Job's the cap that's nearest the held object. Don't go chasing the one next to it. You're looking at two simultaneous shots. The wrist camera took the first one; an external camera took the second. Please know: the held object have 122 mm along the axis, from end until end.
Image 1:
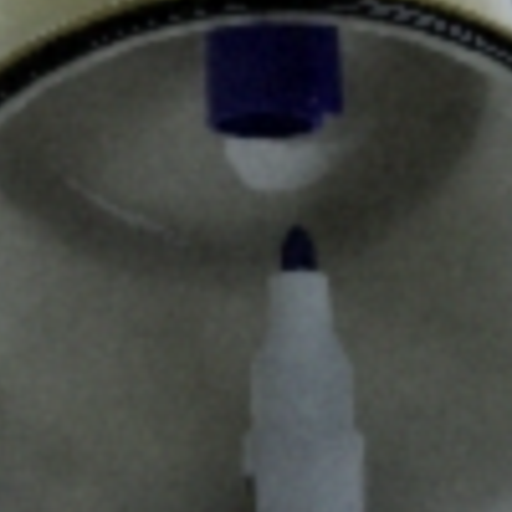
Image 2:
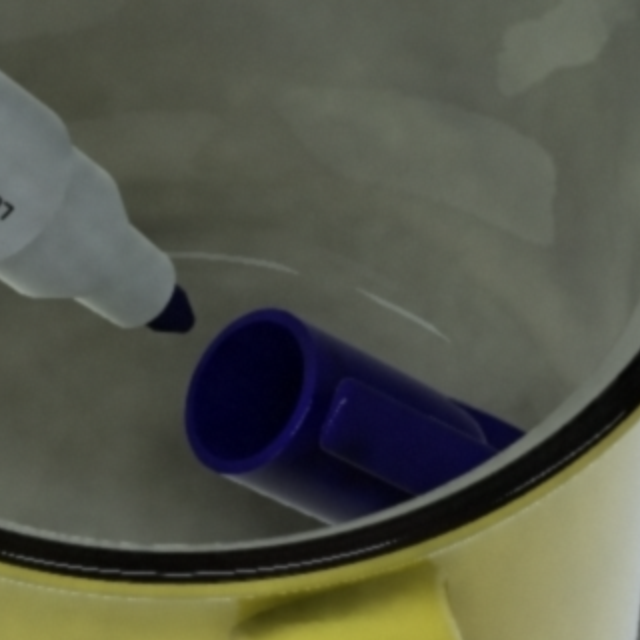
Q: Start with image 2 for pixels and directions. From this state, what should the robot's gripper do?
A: Swing the held object's rear end 7° down in the image and 5° away from the camera, pivoting on its leading end. Shift the held object 2.8 mm down in the image and 6.4 mm away from the camera. Then slide it straight in.
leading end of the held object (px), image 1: x=296, y=225
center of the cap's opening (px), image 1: x=264, y=125
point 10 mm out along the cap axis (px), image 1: x=266, y=194
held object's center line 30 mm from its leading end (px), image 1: x=304, y=447
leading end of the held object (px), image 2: x=188, y=325
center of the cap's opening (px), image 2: x=248, y=390
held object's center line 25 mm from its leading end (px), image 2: x=21, y=201
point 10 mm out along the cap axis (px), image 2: x=172, y=353
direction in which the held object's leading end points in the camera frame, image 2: [0.57, 0.40, 0.72]
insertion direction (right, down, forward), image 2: [0.68, 0.32, 0.66]
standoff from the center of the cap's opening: 15.6 mm
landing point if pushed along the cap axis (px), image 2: x=306, y=383
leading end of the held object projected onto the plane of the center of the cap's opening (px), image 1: x=293, y=113
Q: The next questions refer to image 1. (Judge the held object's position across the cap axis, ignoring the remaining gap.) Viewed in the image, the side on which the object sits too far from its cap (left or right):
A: Right
